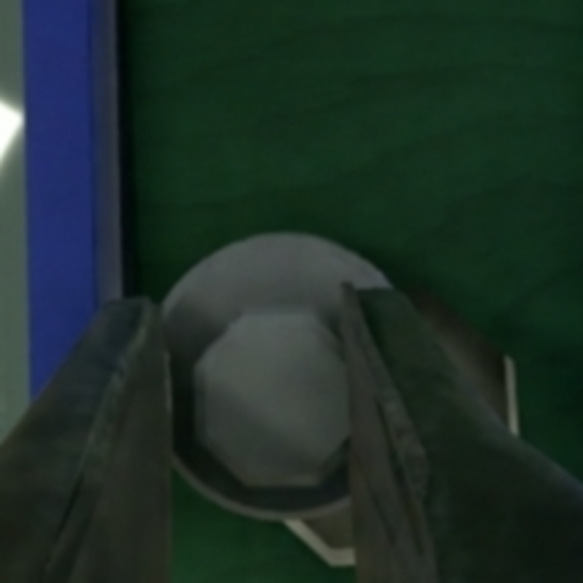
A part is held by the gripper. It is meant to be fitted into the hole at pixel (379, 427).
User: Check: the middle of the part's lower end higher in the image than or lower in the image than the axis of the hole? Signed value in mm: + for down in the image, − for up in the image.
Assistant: -8.0

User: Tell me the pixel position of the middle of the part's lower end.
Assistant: x=285, y=363

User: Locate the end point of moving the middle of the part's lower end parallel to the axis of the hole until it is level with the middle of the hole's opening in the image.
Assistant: x=288, y=350

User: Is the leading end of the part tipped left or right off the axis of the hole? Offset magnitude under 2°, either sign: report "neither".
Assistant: neither

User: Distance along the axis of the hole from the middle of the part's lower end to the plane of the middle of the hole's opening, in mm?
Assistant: Hard to tell from nearly end-on: about 2 to 21 mm. A side view would help.

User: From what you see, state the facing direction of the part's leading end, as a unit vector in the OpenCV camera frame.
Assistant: [0.07, 0.05, 1.00]

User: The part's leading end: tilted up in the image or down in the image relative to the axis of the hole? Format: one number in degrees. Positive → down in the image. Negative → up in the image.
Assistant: 0

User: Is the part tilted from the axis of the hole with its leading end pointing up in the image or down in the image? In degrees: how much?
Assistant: 0°

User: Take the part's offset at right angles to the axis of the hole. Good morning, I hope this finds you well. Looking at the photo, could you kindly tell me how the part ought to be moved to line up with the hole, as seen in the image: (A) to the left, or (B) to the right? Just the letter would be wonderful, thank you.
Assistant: B

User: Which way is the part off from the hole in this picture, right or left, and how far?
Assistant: Left, 9.6 mm
